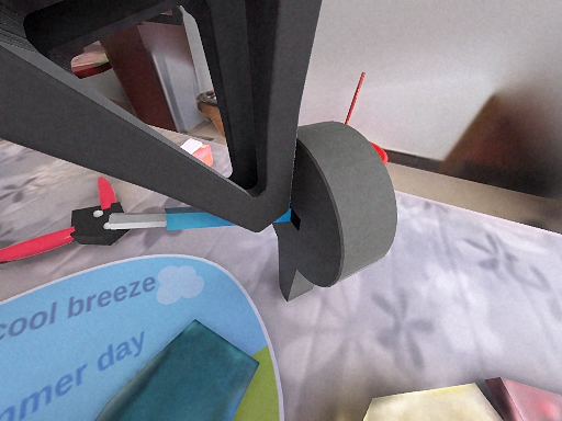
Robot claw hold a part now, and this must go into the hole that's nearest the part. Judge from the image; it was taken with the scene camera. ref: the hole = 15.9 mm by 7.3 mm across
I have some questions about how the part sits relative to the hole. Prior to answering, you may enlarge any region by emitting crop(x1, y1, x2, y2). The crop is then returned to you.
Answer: crop(120, 110, 340, 330)
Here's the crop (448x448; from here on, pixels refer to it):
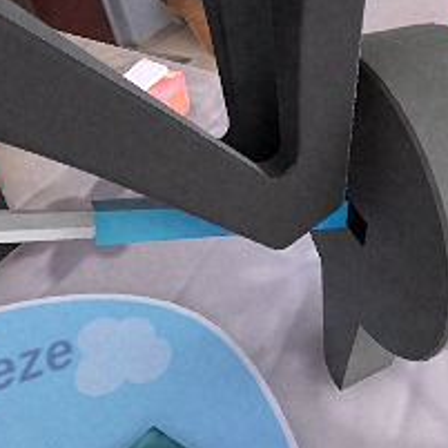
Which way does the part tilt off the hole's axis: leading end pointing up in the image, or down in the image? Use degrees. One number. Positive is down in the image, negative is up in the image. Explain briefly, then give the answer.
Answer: Leading end at [328, 204]
50 mm back along its center line: [2, 227]
If it were straight, that would be at [37, 303]
The difference has a component of 76.0 px up in the image
At about 7.0 px/mm, that's 76.0 / 7.0 = 10.9 mm
Its rear end leans asin(10.9 / 50) = 13° that way, so its leading end points down in the image
=> 13
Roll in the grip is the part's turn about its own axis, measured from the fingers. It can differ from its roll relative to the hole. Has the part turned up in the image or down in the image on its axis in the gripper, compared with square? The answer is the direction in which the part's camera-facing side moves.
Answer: Up
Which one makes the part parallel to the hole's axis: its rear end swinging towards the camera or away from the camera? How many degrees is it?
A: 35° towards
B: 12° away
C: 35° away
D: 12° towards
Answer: B
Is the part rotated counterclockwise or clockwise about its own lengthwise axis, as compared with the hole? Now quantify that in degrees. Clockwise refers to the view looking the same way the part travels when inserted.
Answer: Counterclockwise, 27°
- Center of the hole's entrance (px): [345, 209]
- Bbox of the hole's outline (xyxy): [327, 171, 367, 249]
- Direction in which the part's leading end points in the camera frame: [0.86, -0.06, 0.50]
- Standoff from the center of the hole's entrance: 3.3 mm
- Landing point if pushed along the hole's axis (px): [343, 199]
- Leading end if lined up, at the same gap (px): [330, 214]
